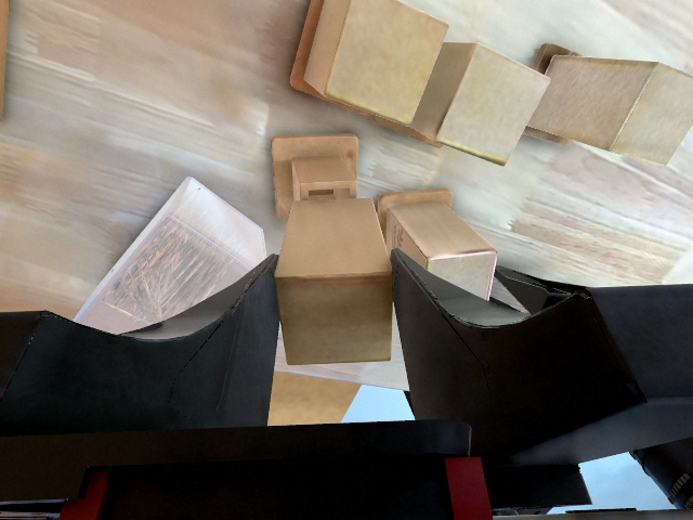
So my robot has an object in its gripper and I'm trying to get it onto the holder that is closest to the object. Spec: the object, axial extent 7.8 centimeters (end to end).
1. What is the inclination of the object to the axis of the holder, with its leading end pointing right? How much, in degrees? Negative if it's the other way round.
8
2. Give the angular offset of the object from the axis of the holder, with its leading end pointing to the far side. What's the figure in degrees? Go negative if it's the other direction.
5
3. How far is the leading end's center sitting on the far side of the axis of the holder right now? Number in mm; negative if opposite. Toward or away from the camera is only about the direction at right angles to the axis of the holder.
13
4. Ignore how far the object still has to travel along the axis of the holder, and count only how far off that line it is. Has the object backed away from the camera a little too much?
Yes
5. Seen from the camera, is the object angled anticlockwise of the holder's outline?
Yes
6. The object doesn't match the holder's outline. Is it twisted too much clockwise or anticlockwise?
anticlockwise
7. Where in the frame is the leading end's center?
(334, 235)
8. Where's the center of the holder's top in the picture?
(329, 208)
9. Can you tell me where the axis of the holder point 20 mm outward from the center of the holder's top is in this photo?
(335, 223)
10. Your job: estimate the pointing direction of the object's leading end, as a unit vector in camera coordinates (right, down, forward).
[-0.04, -0.47, 0.88]
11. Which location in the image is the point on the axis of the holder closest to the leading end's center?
(331, 213)
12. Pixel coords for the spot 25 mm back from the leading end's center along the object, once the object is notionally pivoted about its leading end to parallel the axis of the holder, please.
(343, 257)
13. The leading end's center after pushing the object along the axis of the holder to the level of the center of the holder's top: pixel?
(332, 230)
